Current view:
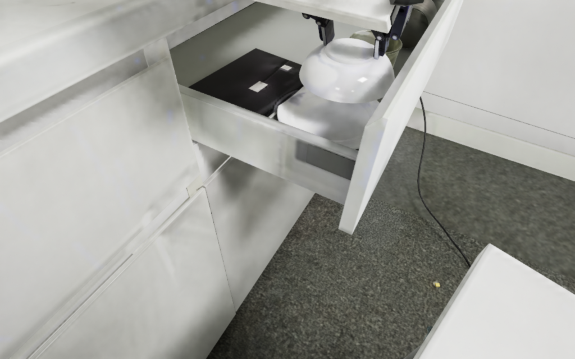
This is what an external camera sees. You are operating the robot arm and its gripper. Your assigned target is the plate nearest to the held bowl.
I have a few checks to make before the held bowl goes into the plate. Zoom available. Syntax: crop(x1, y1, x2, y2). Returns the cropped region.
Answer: crop(230, 0, 480, 250)
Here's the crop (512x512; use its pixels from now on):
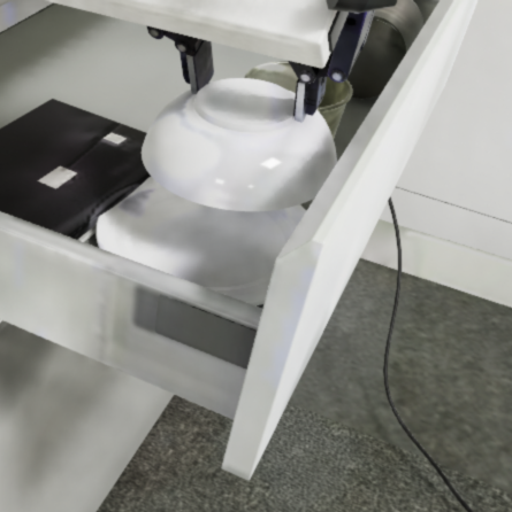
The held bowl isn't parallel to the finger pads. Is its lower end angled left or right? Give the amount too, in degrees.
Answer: 0°
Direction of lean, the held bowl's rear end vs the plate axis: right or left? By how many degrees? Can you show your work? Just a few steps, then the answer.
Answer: Lower end at (238, 155)
30 mm back along its center line: (244, 114)
If it were straight, that would be at (245, 114)
The difference has a component of 0.6 px left
At about 1.53 px/mm, that's 0.6 / 1.53 = 0.4 mm
Its rear end leans asin(0.4 / 30) = 1° that way, so its lower end points right
Answer: 1° left
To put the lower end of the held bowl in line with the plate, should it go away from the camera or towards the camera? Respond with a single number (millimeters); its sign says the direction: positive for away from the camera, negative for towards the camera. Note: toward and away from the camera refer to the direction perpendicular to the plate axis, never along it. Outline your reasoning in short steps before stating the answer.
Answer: Lower end at (238, 155), plate at (208, 230)
Gap along the axis ≈ 51.6 mm
Pushed straight in, it lands at (227, 218)
Its miss has a component of 14.7 px away from the camera
Scale that way ≈ 0.79 px/mm
Offset = 14.7 / 0.79 = 18.6 mm
Answer: -18.6
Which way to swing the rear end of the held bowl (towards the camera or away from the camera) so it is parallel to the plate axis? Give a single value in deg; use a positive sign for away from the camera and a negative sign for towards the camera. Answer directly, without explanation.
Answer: 0
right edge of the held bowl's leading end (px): (336, 166)
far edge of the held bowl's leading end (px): (244, 110)
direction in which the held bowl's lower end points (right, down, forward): [-0.01, 0.67, 0.74]
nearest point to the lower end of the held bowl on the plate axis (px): (218, 167)
